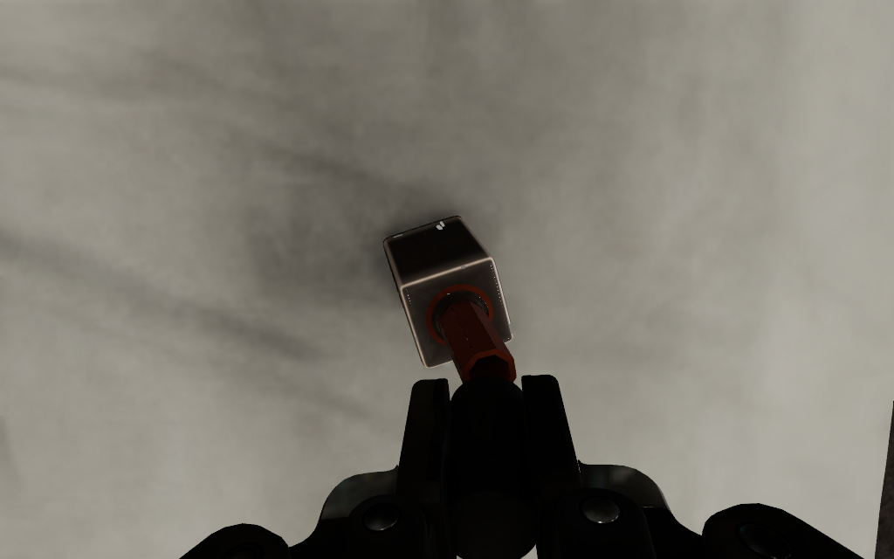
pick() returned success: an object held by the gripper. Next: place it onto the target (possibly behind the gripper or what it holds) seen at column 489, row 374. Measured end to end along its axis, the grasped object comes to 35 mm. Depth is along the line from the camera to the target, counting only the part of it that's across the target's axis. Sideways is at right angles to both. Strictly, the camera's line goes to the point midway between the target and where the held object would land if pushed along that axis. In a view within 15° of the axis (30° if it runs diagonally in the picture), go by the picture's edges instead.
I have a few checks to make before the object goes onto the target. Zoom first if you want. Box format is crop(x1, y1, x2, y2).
crop(360, 259, 660, 559)
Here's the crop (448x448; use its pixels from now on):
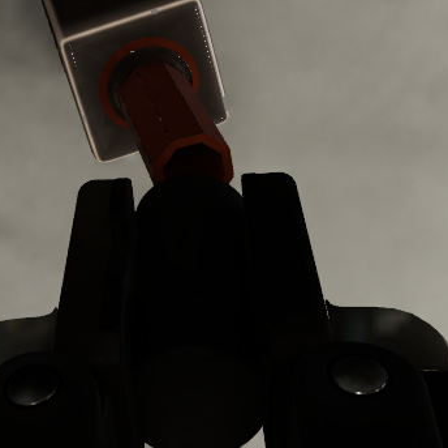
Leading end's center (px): (192, 222)
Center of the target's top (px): (194, 171)
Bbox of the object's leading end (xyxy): [134, 172, 251, 270]
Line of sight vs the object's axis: 35 degrees
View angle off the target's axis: 32 degrees
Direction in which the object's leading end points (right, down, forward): [0.05, -0.41, 0.91]
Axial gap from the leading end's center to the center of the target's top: 0.66 cm
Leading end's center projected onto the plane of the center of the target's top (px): (182, 199)
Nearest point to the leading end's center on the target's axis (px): (205, 194)
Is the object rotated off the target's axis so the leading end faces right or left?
Right
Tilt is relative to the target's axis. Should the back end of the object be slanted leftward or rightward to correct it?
It should be slanted rightward.
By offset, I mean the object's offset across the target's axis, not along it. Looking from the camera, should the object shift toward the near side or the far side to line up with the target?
Near side
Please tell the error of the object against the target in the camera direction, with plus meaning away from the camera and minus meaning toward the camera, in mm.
+3.4 mm
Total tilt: 14 degrees
